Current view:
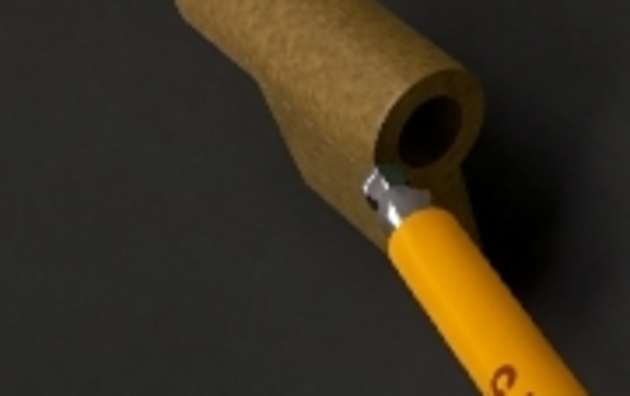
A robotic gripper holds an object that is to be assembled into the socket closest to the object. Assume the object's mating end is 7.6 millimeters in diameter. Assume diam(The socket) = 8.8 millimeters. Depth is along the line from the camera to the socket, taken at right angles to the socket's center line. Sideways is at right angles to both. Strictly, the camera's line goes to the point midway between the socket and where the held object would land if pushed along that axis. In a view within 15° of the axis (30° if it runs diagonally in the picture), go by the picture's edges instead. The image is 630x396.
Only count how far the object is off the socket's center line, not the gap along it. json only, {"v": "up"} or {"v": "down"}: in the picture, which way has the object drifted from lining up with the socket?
{"v": "down"}
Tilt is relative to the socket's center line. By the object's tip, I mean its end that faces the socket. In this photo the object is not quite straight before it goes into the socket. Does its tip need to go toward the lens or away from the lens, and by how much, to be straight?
Toward the lens, 11°
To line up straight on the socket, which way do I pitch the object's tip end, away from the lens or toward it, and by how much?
Toward the lens, 11°
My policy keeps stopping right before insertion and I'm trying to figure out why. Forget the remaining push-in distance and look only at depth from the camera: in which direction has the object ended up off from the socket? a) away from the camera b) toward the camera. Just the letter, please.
b
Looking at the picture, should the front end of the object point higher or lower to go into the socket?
lower
